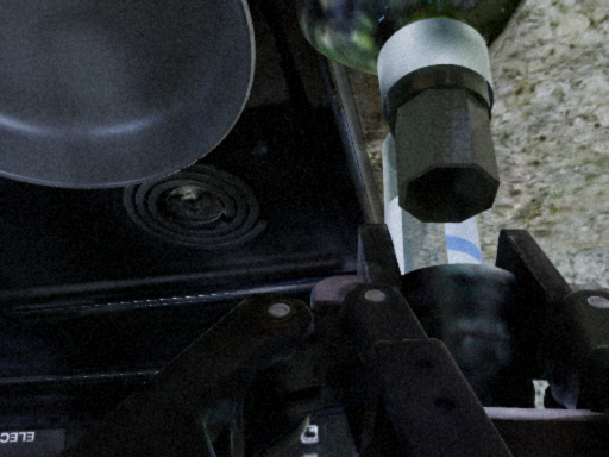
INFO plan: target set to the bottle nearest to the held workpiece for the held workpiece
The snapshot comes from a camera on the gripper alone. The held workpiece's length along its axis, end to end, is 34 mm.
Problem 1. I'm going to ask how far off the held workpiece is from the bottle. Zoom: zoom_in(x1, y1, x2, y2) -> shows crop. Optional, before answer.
zoom_in(249, 40, 609, 400)
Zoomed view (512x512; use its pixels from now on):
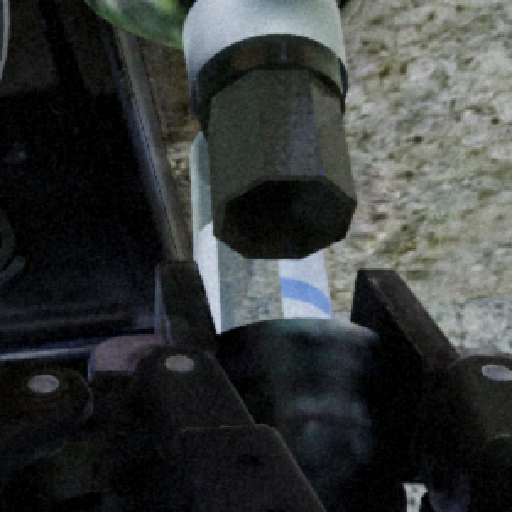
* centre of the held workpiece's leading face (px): x=289, y=355
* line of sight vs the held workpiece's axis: 68°
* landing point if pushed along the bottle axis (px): x=277, y=241
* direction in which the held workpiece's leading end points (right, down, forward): [0.02, -0.89, 0.46]
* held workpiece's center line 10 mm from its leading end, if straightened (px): x=295, y=409
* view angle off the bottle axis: 52°
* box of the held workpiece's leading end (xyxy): [197, 316, 385, 387]
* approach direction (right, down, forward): [0.04, -0.81, 0.58]
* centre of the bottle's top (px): x=283, y=220

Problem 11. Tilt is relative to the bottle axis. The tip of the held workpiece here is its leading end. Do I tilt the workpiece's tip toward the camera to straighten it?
No.

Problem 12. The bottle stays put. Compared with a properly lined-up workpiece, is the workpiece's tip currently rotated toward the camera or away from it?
The tip is rotated 8° toward the camera.

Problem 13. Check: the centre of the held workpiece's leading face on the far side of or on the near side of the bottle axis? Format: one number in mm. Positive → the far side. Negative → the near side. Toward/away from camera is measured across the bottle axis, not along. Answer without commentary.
6.0

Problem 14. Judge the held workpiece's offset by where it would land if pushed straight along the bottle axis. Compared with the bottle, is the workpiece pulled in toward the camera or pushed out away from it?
Pushed out

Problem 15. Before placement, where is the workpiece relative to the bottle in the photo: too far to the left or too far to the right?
It's too far to the left.

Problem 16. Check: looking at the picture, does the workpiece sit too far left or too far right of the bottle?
Too far left
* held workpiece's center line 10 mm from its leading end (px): x=294, y=412

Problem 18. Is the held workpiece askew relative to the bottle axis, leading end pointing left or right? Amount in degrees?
1° right
